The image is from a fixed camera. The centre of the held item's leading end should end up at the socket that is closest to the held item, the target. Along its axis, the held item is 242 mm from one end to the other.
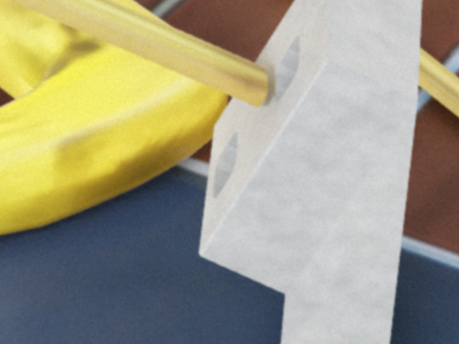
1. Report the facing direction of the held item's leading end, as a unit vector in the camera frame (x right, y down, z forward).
[0.88, 0.37, 0.31]
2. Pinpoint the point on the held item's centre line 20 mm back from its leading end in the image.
(171, 48)
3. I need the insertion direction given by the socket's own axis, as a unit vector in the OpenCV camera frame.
[0.89, 0.40, 0.21]
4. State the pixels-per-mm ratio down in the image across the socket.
5.2
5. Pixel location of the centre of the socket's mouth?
(287, 69)
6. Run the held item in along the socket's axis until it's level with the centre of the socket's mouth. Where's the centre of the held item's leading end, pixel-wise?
(270, 91)
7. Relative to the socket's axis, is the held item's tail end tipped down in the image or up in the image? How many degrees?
1 degree down
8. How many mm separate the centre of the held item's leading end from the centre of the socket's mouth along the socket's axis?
2 mm
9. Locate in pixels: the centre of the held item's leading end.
(261, 87)
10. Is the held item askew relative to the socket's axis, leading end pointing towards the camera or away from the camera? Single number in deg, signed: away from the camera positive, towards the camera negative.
6
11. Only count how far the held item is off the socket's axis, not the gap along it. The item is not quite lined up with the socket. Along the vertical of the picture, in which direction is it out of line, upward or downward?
Downward
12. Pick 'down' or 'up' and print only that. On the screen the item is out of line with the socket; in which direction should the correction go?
up
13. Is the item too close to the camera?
No.
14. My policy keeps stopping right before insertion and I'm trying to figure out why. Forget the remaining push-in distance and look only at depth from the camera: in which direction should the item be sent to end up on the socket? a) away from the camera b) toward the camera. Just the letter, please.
b
